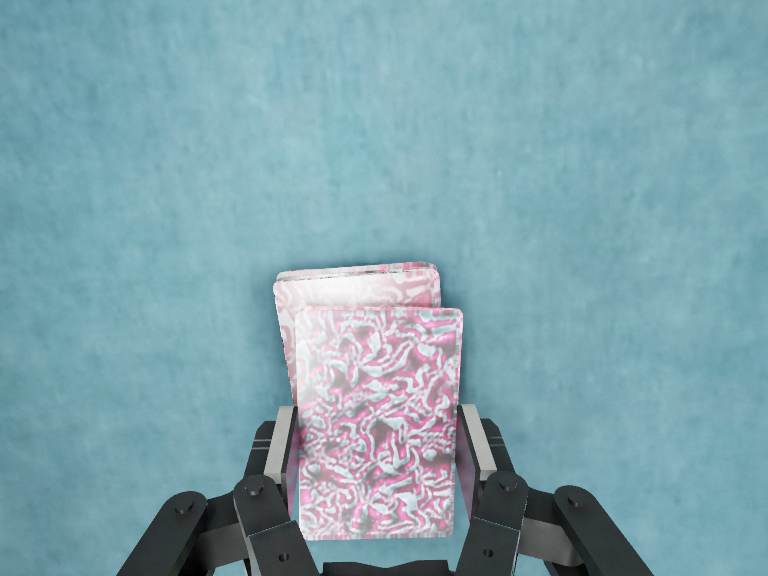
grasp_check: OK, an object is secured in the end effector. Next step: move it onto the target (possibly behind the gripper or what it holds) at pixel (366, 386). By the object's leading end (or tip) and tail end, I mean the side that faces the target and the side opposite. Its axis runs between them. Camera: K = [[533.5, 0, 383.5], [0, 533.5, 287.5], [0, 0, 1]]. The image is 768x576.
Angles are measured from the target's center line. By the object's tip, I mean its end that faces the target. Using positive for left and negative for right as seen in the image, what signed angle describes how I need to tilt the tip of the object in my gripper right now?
-3°
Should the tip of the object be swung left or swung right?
It should be swung right.
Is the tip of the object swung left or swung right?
It's swung left.
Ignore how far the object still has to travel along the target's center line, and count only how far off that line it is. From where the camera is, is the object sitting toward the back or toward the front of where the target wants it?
back
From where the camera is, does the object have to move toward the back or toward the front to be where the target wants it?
front
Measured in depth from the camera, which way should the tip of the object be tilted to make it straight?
Toward the camera
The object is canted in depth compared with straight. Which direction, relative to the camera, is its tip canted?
Away from the camera
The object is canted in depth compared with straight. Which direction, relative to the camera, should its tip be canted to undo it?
Toward the camera
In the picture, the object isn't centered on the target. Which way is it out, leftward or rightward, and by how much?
Rightward, 5.7 mm
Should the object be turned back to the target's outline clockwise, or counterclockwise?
counterclockwise
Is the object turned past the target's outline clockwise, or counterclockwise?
clockwise
